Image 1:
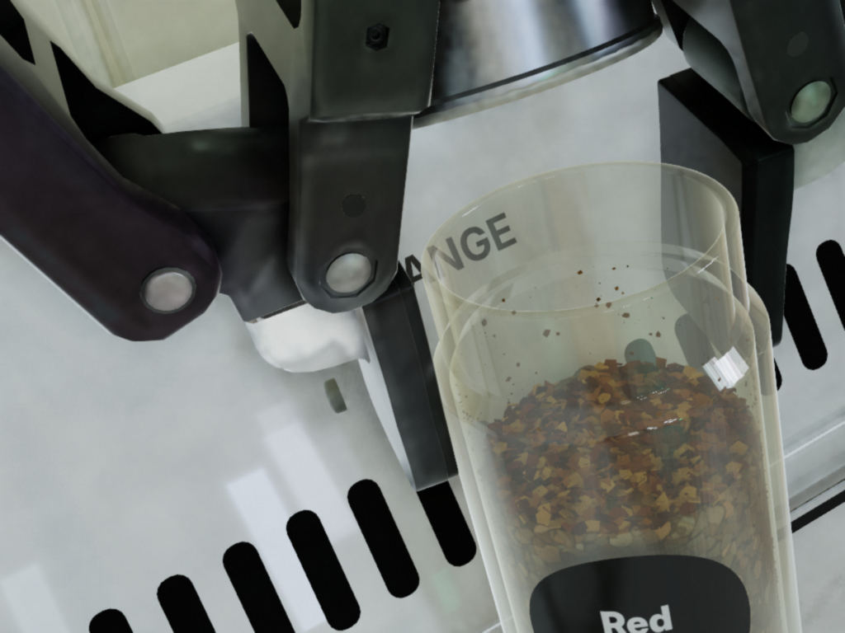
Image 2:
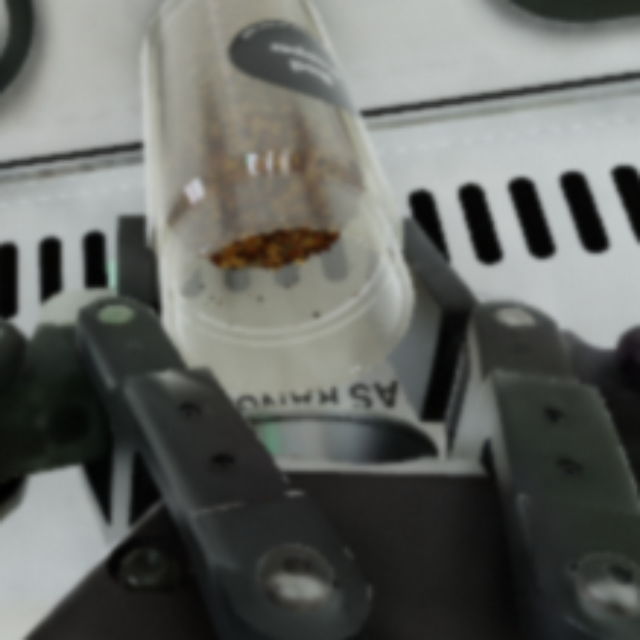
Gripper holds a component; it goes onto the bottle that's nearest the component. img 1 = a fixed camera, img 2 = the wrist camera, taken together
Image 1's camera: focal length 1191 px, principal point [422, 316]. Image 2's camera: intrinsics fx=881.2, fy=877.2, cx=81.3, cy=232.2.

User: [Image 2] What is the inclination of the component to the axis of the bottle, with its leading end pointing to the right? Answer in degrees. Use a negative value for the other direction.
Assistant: 3
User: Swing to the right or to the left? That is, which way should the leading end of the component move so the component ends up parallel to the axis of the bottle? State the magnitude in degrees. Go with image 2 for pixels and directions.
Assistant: 3° left
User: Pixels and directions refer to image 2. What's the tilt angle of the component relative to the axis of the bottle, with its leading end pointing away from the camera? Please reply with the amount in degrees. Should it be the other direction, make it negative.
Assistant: -13
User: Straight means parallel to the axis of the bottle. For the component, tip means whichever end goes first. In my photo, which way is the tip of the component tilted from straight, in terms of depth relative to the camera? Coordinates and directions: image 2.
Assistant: Toward the camera
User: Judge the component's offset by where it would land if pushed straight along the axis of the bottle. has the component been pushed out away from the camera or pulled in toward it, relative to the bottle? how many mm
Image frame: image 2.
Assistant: pushed out away from the camera, 19.8 mm
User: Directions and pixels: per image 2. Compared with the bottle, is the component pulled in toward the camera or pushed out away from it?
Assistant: Pushed out
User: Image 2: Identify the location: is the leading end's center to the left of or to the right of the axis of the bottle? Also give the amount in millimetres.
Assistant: 4.4 mm left
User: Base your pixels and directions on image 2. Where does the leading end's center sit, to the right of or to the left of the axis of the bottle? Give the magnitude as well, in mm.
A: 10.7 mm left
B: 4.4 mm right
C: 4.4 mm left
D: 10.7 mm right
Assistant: C
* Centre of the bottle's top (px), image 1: [574, 231]
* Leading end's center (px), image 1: [490, 83]
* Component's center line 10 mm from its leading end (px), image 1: [468, 8]
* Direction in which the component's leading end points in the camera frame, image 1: [0.30, 0.91, 0.28]
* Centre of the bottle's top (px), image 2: [287, 316]
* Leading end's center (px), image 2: [287, 467]
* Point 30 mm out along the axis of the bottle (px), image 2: [319, 473]
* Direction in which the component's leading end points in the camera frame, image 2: [0.03, -0.79, 0.62]
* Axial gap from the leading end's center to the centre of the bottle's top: 13.8 mm
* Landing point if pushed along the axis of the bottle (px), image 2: [275, 401]
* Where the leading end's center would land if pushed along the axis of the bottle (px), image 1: [510, 178]
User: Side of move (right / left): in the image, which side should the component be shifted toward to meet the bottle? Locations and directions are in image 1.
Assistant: Right
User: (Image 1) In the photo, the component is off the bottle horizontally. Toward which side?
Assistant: The left side
